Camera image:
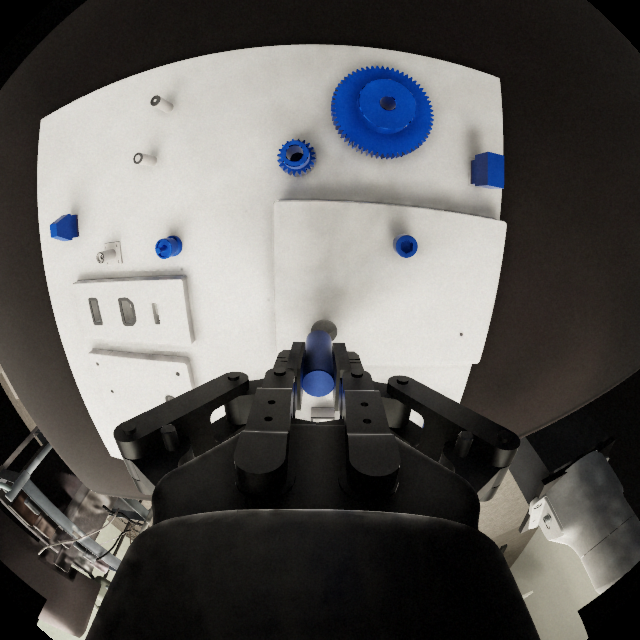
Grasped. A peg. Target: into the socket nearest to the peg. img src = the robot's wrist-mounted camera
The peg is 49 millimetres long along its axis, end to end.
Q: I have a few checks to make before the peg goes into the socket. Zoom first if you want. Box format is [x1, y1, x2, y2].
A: [270, 290, 370, 390]
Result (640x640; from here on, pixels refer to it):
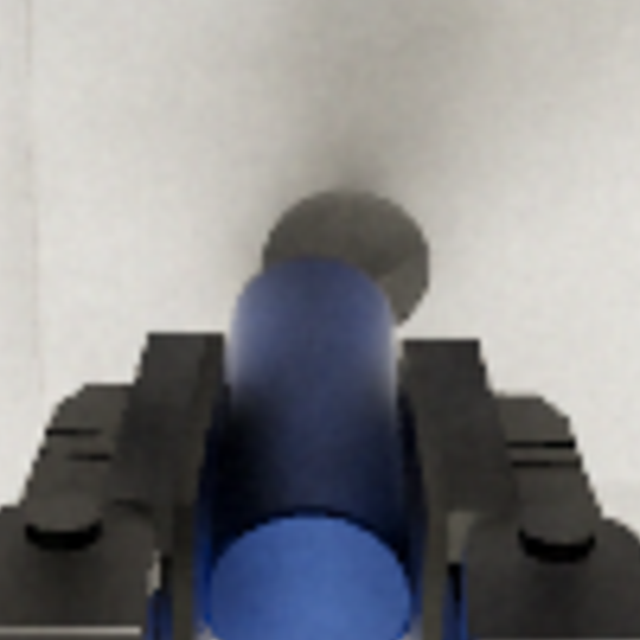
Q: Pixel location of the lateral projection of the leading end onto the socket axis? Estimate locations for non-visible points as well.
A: (346, 285)
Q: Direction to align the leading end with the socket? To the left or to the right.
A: Right
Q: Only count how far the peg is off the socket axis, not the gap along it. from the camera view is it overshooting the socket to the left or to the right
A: to the left
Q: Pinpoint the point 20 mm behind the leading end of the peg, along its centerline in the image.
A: (311, 421)
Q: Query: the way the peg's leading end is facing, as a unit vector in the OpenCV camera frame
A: [0.00, -0.36, 0.93]
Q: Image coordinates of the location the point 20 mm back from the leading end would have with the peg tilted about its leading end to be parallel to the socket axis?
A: (309, 425)
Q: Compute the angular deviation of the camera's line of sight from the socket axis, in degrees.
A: 24
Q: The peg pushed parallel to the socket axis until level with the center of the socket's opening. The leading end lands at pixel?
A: (312, 308)
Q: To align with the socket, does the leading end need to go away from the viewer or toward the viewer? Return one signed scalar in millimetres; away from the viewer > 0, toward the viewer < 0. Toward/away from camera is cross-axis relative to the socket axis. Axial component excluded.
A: -4.5
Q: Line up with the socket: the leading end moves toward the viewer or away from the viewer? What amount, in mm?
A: 4.5 mm toward
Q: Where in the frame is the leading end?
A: (312, 326)
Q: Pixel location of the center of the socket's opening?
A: (346, 267)
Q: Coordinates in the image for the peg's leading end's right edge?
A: (394, 327)
